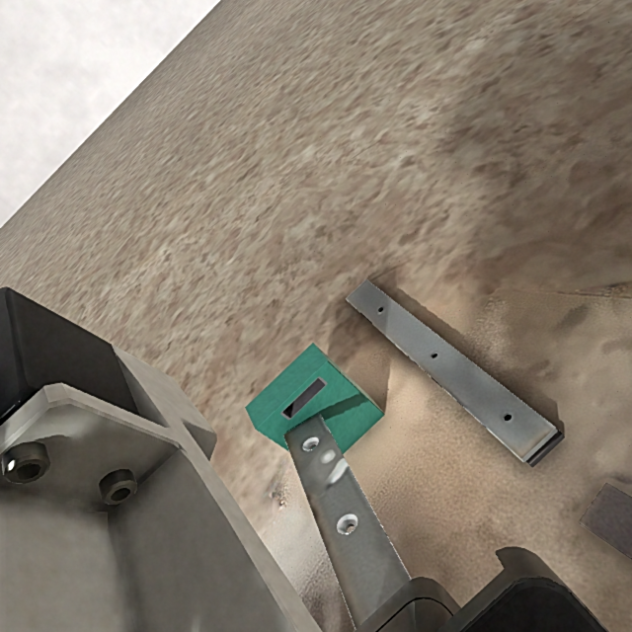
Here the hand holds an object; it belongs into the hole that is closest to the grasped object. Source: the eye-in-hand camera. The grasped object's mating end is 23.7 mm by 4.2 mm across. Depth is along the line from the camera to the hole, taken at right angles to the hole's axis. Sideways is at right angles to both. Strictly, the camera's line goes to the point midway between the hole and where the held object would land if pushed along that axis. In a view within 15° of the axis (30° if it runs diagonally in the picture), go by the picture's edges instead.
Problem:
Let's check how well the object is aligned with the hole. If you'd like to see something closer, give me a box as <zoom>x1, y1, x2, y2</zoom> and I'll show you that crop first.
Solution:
<zoom>200, 340, 410, 550</zoom>
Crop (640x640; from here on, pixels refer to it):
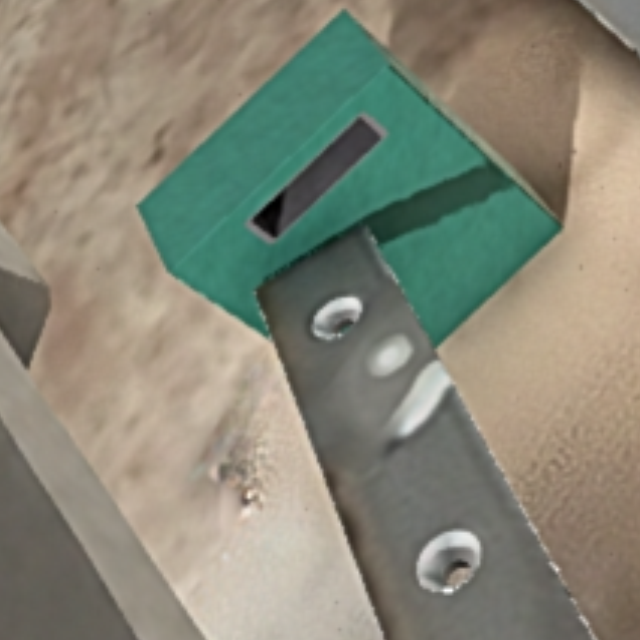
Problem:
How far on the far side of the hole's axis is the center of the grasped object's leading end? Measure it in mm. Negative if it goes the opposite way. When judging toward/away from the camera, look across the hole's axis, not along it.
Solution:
15
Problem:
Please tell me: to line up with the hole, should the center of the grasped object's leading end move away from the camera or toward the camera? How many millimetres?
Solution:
15 mm toward
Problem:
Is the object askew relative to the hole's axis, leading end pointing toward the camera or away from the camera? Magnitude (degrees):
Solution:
13° away
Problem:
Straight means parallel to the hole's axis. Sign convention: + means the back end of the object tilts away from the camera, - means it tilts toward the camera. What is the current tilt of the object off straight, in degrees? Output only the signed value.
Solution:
-13
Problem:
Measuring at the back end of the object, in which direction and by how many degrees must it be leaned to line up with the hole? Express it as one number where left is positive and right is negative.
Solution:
-3°
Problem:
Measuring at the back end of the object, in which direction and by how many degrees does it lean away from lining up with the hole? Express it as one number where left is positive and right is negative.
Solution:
+3°
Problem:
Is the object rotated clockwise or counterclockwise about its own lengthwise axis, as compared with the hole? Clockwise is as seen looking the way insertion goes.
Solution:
clockwise
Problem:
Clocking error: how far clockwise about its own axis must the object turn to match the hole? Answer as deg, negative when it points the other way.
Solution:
-15
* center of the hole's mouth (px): (317, 178)
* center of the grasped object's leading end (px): (313, 264)
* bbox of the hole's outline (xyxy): [249, 116, 383, 239]
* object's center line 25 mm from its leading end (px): (348, 339)
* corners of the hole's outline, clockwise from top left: (249, 220), (359, 116), (383, 137), (275, 239)
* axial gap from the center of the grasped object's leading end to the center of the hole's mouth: 3 mm
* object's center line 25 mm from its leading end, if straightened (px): (369, 356)
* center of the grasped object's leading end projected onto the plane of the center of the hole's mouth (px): (308, 255)
